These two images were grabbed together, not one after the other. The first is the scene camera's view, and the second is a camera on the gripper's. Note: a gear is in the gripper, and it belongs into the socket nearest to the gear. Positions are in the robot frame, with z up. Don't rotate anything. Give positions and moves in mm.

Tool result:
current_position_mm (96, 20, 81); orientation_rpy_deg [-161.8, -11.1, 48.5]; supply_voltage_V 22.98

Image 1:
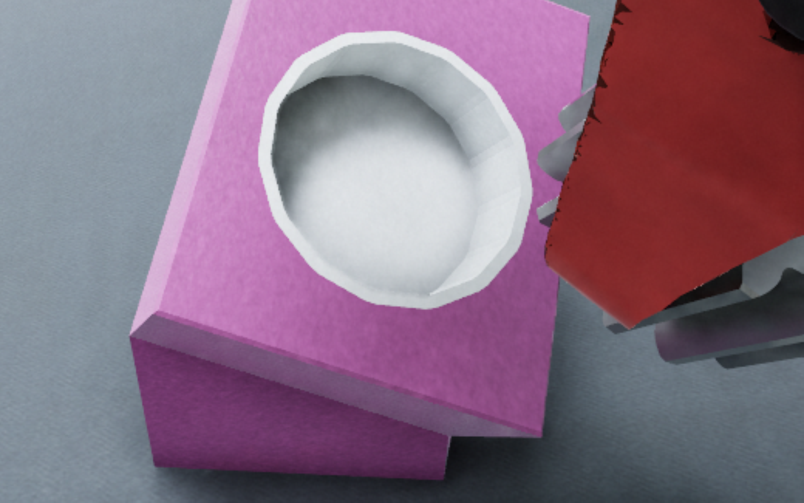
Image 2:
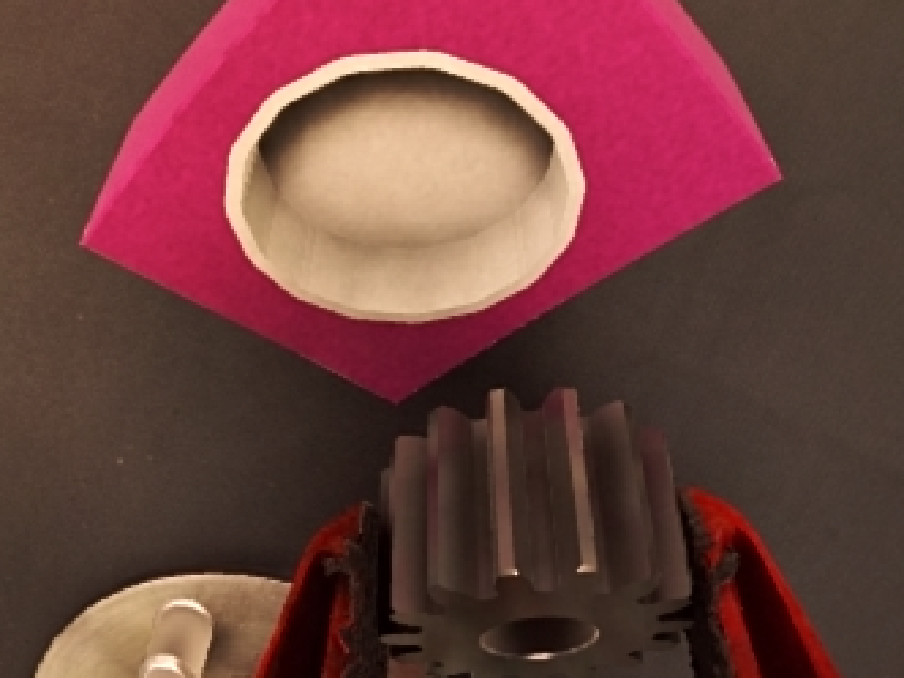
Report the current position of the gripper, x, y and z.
(96, 20, 81)
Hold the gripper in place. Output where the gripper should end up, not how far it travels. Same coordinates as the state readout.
(96, 20, 81)
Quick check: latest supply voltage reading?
22.98 V
